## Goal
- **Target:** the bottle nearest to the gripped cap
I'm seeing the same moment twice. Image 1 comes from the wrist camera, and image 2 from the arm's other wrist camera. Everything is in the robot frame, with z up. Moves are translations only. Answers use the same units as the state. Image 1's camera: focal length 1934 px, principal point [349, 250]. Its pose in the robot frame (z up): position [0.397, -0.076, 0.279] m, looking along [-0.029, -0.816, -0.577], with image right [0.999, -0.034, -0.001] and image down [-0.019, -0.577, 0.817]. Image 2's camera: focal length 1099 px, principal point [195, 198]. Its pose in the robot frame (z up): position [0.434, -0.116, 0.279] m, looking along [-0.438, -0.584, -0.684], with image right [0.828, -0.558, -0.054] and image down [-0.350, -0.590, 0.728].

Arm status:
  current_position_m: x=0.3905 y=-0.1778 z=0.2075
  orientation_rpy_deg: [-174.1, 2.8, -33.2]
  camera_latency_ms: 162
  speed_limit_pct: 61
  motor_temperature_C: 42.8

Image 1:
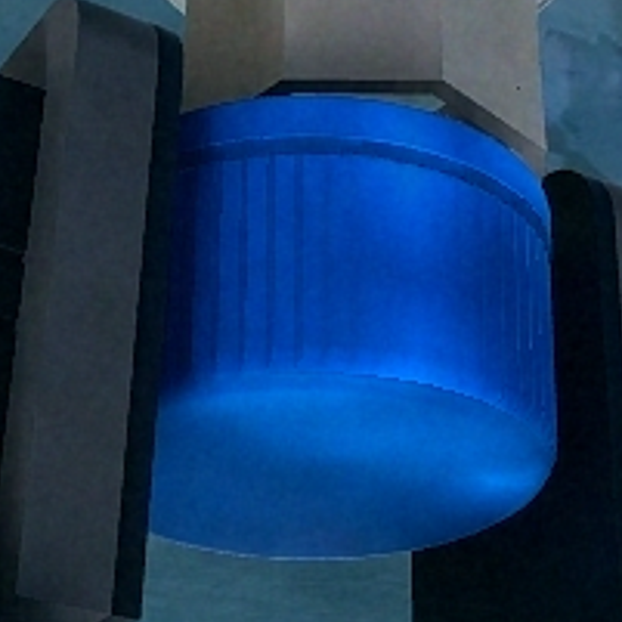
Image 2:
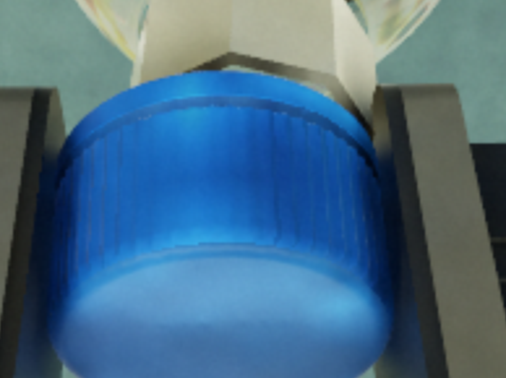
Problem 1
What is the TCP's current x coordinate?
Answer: 0.3905
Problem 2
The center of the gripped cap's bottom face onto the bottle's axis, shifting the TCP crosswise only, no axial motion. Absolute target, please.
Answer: x=0.3936 y=-0.1783 z=0.2075
